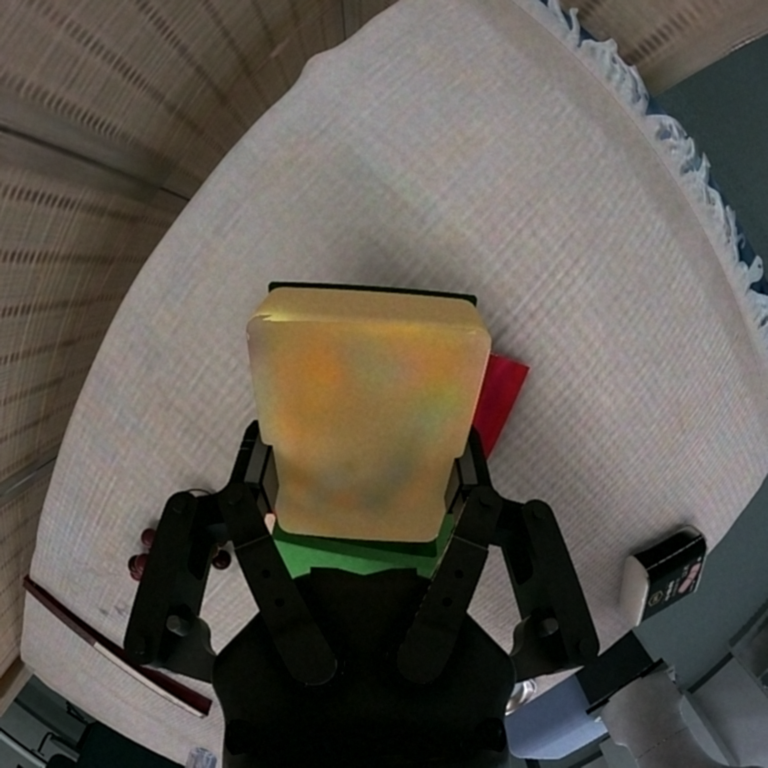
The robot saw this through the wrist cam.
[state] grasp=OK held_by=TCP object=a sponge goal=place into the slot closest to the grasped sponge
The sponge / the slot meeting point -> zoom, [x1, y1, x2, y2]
[210, 190, 630, 610]
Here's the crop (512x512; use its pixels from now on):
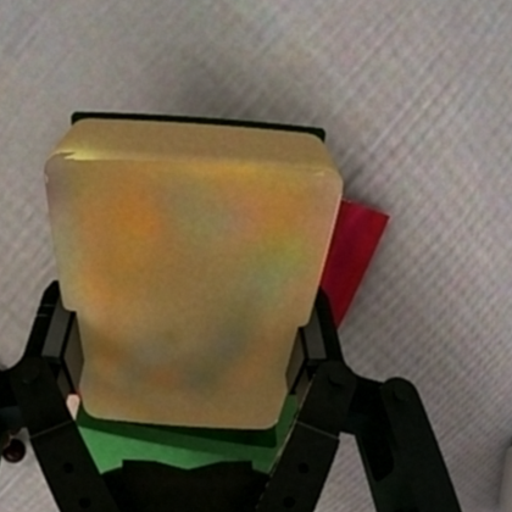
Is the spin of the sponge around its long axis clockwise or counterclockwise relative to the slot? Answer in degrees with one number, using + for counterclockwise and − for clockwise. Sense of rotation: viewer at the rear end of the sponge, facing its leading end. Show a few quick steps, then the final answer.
Across its leading end, its midline runs from (91, 387) to (273, 400)
Matched to the slot, that would run from (91, 388) to (273, 399)
So it's rolled about 1° clockwise
Answer: -1
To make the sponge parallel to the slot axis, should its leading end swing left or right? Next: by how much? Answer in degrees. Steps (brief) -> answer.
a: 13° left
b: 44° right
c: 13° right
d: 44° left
Leading end at (182, 396)
50 mm back along its center line: (186, 304)
If it were straight, that would be at (223, 310)
The difference has a component of 35.1 px left
At about 3.07 px/mm, that's 35.1 / 3.07 = 11.4 mm
Its rear end leans asin(11.4 / 50) = 13° that way, so its leading end points right
Answer: a
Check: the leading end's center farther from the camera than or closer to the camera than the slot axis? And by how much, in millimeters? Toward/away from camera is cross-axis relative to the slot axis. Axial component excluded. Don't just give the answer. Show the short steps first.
Leading end at (182, 396), slot at (197, 405)
Gap along the axis ≈ 19.6 mm
Pushed straight in, it lands at (169, 420)
Its miss has a component of 25.6 px closer to the camera
Scale that way ≈ 1.8 px/mm
Offset = 25.6 / 1.8 = 14.2 mm
Answer: 14.2 mm closer
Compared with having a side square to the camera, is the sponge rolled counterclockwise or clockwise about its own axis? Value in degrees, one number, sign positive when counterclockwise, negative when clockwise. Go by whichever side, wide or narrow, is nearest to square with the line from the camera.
-1
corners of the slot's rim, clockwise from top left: (119, 359), (271, 391), (277, 449), (108, 419)
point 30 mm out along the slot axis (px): (218, 366)
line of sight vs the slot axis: 38°
